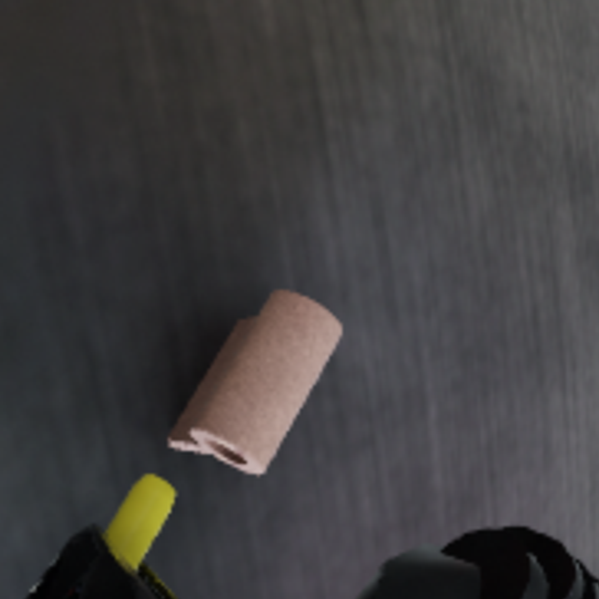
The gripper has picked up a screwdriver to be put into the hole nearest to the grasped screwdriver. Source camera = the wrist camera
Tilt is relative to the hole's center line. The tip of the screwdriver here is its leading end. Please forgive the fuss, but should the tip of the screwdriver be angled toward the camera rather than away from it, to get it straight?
Yes
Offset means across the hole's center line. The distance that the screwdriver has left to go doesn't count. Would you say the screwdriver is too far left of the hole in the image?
Yes
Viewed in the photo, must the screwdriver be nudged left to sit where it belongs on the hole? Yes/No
No
